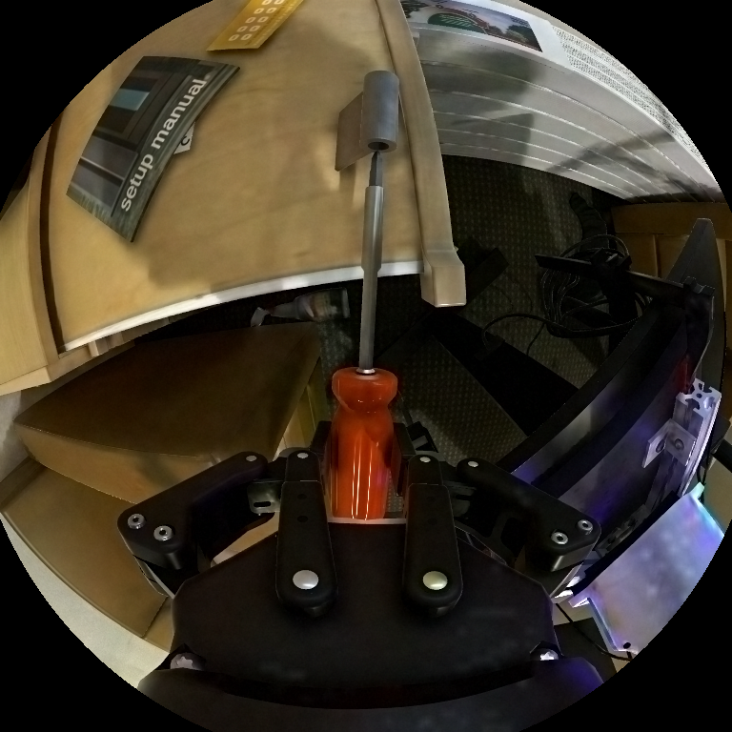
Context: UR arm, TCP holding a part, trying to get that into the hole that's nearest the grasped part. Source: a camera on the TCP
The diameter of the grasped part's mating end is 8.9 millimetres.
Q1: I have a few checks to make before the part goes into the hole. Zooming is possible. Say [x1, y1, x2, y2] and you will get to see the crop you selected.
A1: [330, 110, 430, 210]
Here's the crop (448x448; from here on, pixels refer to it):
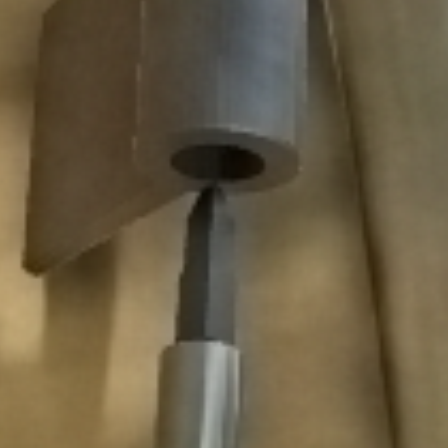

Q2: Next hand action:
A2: Tilt the part's back end 8 degrees away from the camera, pivoting on its leading end. Shift the part 3.2 mm toward the camera. Then slide it straight in.

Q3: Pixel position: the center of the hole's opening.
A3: (217, 163)

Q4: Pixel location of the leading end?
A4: (212, 189)

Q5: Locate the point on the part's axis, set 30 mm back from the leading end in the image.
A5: (199, 430)

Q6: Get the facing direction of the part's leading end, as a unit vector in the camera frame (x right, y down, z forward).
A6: [0.05, -0.98, -0.21]

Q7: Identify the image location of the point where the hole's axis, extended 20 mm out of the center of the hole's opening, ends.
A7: (210, 329)

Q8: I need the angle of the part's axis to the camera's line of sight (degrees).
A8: 57 degrees

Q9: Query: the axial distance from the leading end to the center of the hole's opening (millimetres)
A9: 1.8 mm

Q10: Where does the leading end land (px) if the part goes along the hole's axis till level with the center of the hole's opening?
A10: (213, 175)

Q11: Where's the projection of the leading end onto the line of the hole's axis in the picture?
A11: (217, 177)
